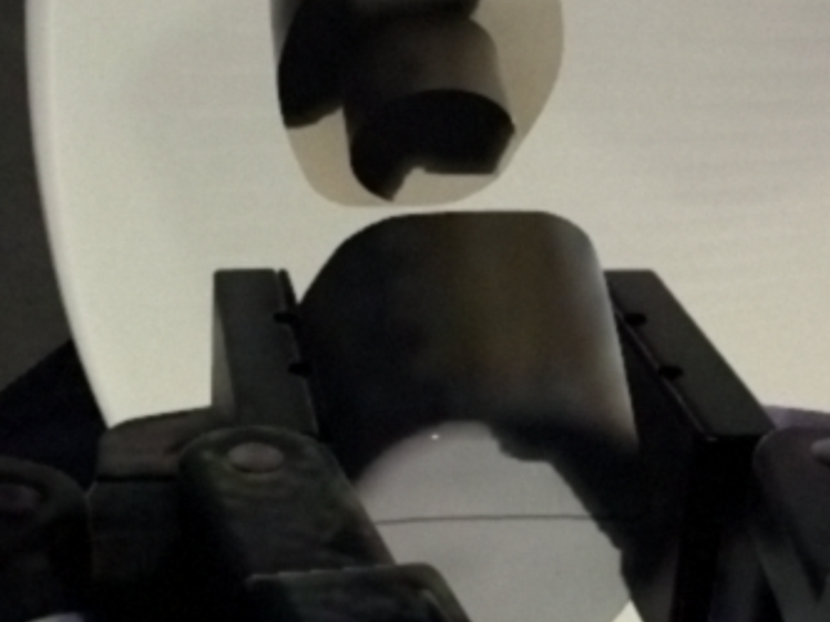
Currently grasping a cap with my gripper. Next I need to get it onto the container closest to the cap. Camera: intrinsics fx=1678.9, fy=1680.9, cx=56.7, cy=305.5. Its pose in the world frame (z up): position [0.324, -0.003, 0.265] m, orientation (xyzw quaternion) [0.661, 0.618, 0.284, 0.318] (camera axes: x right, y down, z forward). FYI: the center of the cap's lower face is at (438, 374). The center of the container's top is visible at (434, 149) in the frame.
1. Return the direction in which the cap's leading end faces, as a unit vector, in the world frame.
[0.01, -0.01, -1.00]

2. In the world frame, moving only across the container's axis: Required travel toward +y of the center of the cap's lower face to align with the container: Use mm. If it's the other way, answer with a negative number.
4.0

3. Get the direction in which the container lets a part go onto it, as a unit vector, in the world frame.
[0.00, 0.00, -1.00]

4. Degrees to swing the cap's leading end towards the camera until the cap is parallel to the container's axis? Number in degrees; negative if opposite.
0

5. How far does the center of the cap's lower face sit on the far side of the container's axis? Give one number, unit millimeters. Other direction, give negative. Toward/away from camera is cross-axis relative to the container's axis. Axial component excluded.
-4.1

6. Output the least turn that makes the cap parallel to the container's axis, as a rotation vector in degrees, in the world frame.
[1, 1, 0]
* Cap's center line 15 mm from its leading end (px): (462, 506)
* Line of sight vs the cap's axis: 53°
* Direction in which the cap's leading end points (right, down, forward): [0.01, -0.76, 0.65]
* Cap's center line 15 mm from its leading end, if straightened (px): (459, 507)
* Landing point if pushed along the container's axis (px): (399, 129)
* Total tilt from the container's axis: 1°
